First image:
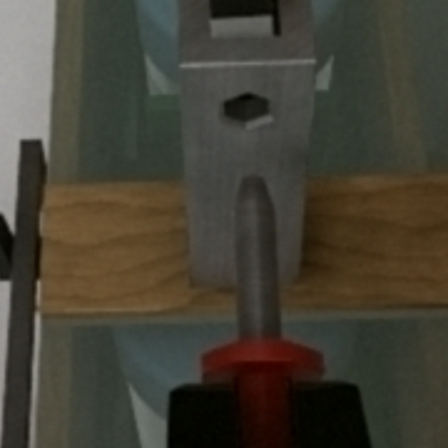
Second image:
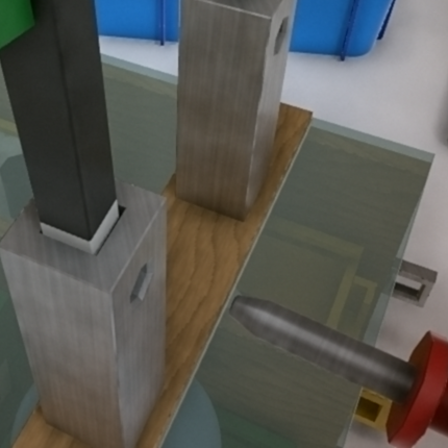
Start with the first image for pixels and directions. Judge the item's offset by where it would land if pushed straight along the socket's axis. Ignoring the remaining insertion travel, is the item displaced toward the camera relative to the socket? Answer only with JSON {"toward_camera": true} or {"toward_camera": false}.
{"toward_camera": true}

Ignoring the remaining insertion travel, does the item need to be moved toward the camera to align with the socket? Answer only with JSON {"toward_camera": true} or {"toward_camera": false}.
{"toward_camera": false}

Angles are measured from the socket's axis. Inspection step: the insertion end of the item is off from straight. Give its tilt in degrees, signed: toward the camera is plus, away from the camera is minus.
5°

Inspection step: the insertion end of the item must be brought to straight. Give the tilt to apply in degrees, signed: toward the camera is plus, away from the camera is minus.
-5°

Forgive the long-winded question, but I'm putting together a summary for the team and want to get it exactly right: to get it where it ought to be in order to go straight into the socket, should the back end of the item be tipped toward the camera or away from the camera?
Toward
